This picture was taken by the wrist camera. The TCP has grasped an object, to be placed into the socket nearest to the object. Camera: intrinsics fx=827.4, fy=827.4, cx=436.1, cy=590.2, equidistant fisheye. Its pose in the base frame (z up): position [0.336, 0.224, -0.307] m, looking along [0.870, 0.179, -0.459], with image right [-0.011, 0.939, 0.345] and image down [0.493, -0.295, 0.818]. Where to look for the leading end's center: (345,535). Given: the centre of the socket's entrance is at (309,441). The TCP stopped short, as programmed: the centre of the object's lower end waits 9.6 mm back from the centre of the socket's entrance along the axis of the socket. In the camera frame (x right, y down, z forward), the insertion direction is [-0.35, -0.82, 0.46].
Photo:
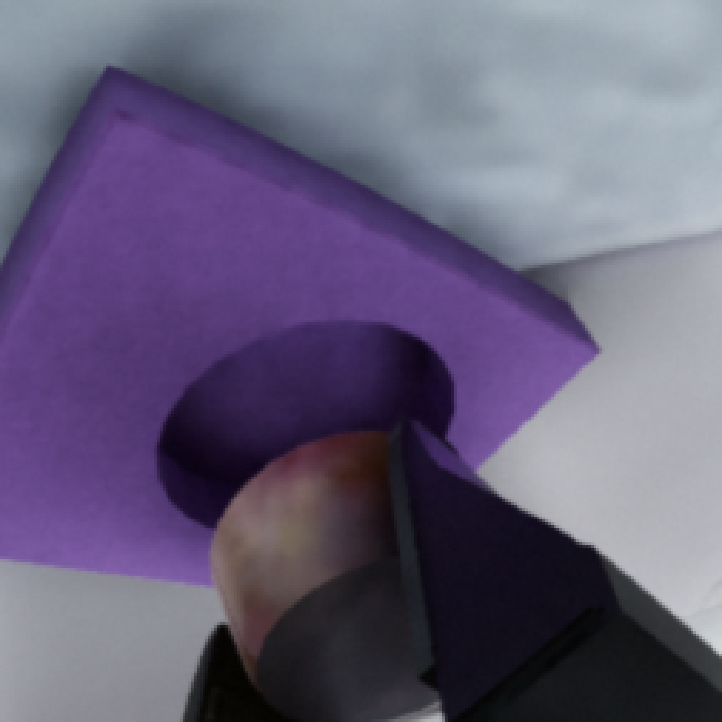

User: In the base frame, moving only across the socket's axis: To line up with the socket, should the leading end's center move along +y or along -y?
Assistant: -y

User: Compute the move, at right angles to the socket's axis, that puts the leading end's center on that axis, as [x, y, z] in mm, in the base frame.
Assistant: [-19.8, -2.5, 0.0]

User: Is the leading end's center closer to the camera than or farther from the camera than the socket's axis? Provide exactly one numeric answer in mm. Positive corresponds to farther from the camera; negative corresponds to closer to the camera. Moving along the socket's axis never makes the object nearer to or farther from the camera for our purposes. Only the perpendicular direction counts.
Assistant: 20.0

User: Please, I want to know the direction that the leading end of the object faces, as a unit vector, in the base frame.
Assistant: [0.18, 0.02, -0.98]

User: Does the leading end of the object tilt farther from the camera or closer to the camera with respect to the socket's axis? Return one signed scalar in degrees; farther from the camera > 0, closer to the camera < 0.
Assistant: 10

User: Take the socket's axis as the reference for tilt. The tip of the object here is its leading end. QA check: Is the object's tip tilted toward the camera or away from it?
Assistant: The tip is tilted 10° away from the camera.

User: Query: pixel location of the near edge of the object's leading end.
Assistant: (309,437)

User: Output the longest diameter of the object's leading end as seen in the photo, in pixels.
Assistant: 268 px

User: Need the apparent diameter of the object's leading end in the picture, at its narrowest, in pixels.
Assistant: 186 px

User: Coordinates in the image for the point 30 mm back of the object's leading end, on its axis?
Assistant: (388,650)

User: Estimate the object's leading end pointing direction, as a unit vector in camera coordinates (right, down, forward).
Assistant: [-0.32, -0.72, 0.61]

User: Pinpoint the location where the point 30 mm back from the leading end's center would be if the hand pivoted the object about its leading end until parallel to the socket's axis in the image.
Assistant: (393,663)

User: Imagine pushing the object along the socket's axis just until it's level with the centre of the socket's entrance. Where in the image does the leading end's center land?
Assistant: (332,499)

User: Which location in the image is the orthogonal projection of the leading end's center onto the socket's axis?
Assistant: (323,479)
